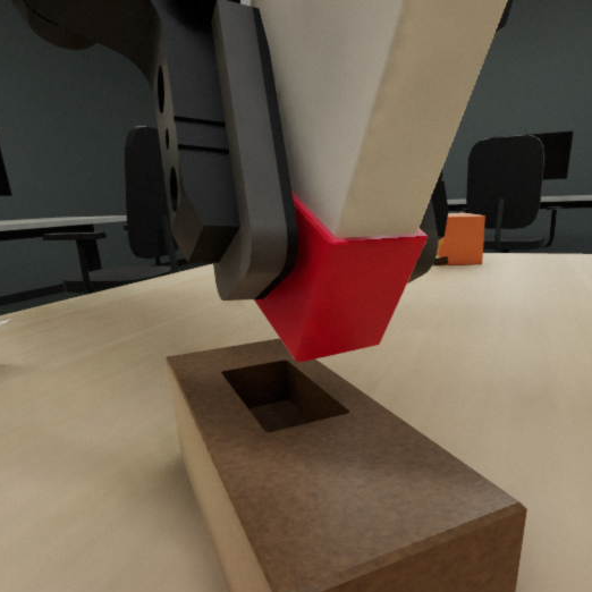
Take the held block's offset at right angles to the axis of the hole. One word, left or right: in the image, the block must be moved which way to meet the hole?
left
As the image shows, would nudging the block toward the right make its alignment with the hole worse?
Yes
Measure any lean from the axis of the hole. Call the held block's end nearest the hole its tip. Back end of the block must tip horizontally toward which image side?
Left
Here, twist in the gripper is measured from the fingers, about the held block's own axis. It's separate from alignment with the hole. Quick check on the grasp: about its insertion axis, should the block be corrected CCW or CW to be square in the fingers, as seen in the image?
CW
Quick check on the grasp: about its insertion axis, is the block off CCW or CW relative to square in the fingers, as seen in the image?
CCW
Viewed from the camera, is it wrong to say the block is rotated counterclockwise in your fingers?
No
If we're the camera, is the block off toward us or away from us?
toward us
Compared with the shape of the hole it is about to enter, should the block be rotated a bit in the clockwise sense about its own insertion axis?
Yes
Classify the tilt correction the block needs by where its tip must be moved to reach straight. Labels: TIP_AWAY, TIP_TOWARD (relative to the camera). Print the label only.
TIP_TOWARD
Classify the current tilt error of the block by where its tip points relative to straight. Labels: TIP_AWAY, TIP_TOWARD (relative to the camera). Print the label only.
TIP_AWAY
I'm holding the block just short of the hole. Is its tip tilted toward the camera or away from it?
Away from the camera.
